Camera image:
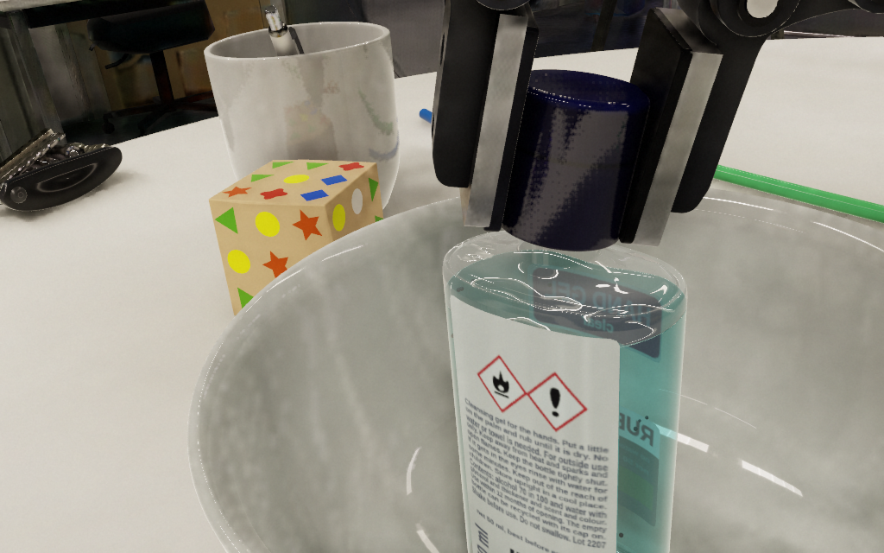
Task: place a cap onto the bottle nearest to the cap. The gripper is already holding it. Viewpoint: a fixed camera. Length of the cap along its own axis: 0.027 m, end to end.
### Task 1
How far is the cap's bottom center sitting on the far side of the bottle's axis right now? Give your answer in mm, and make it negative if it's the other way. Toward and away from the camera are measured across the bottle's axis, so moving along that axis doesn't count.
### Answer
+0.5

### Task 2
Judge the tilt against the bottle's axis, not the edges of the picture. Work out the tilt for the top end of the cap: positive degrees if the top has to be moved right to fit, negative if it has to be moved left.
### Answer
-11°

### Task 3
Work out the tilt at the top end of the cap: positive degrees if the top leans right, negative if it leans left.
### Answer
+11°

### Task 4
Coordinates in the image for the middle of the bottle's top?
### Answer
(556, 248)

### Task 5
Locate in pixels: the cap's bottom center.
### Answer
(557, 224)

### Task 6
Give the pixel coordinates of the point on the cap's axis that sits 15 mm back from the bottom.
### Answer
(571, 148)

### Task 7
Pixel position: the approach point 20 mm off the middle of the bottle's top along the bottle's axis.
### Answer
(555, 148)

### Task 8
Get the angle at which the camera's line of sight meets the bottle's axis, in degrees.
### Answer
65

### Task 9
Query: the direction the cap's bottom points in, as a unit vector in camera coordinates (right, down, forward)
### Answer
[-0.10, 0.88, 0.46]

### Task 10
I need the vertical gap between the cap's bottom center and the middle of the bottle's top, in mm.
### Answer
4.9

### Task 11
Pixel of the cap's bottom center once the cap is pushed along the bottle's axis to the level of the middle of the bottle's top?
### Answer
(557, 247)

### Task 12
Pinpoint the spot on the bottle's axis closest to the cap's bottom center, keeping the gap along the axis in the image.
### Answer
(556, 225)

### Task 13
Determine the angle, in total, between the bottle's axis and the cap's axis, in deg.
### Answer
11
